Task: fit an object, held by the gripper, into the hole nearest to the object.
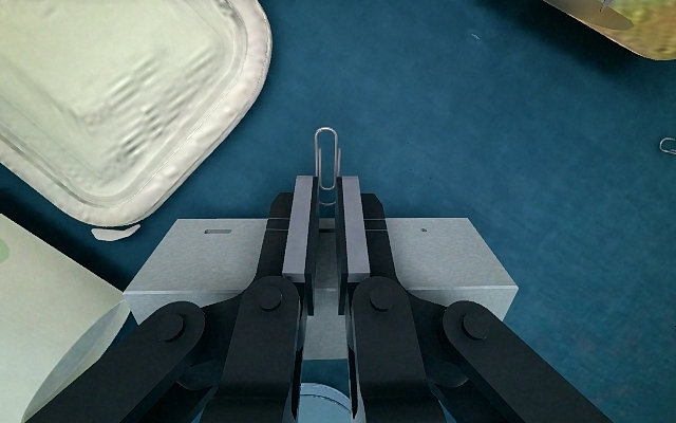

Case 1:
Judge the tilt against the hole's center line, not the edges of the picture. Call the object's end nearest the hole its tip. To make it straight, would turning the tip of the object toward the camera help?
Yes
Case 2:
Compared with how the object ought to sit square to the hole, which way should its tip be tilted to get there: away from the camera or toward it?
Toward it
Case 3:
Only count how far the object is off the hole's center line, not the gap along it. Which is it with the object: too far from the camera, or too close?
Too far from the camera, 1.6 mm.
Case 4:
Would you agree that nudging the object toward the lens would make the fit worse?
No
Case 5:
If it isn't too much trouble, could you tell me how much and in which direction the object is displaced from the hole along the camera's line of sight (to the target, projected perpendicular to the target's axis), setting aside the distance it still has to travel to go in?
1.6 mm away from the camera
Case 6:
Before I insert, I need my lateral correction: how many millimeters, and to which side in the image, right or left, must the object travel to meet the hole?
1.7 mm, left
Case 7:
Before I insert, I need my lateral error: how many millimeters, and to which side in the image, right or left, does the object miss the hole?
1.7 mm, right
